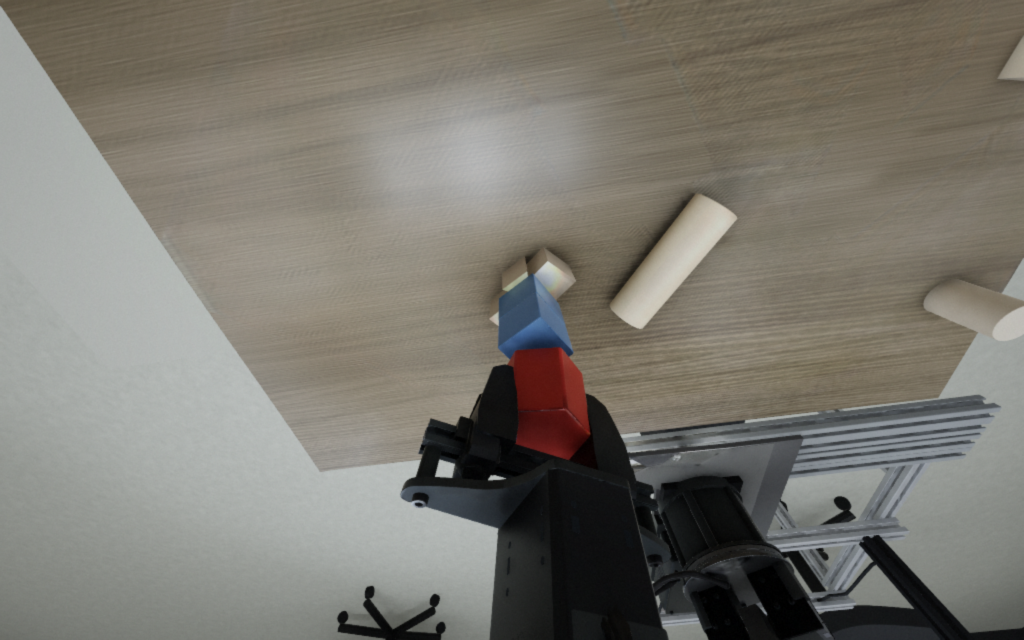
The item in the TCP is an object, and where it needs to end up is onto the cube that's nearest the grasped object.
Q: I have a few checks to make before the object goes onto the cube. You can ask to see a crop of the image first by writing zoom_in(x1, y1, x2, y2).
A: zoom_in(450, 290, 650, 490)
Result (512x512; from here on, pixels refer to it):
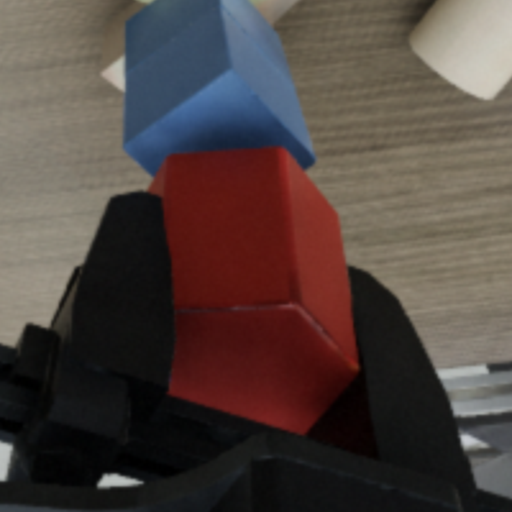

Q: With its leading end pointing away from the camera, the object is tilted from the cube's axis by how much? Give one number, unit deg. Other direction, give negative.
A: -5

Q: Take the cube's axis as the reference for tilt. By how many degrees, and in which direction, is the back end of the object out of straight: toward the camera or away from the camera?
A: 5°, away from the camera

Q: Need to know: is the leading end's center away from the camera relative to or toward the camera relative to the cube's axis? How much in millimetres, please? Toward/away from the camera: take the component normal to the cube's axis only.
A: Away, 12.8 mm

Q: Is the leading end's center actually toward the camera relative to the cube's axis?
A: No

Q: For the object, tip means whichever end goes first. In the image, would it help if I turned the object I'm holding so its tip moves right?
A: No

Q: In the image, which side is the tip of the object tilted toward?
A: Right
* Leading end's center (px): (232, 220)
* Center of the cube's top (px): (220, 156)
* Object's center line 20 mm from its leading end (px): (233, 292)
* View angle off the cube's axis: 35°
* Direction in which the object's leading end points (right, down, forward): [0.06, -0.57, 0.82]
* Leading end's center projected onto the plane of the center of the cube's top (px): (230, 203)
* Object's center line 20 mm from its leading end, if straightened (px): (242, 285)
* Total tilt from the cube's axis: 7°
